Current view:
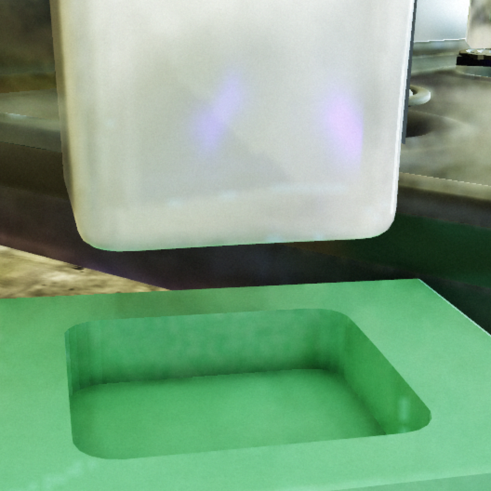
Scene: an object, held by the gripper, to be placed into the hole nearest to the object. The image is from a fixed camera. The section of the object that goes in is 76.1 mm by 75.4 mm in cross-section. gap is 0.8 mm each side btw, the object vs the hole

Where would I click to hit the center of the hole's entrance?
(234, 369)

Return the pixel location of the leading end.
(218, 211)

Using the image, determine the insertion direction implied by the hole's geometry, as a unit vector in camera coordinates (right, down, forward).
[-0.04, 0.92, 0.38]

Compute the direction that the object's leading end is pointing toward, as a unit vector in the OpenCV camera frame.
[-0.02, 0.93, 0.38]

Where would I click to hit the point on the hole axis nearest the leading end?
(236, 248)

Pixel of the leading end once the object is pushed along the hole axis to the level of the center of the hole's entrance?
(218, 318)

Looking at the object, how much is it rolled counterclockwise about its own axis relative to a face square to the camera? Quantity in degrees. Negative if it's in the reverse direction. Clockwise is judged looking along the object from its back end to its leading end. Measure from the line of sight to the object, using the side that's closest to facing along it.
11.8

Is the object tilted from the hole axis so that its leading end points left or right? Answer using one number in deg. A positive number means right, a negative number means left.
0.8

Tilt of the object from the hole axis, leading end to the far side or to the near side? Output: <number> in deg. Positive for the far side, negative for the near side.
-0.6

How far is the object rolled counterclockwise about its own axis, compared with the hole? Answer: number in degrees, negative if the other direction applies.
1.4

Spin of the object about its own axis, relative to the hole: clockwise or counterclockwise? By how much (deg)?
1.4° counterclockwise

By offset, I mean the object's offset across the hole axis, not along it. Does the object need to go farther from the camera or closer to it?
Closer to the camera, by 34.5 mm.

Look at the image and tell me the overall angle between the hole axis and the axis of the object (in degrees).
1.0
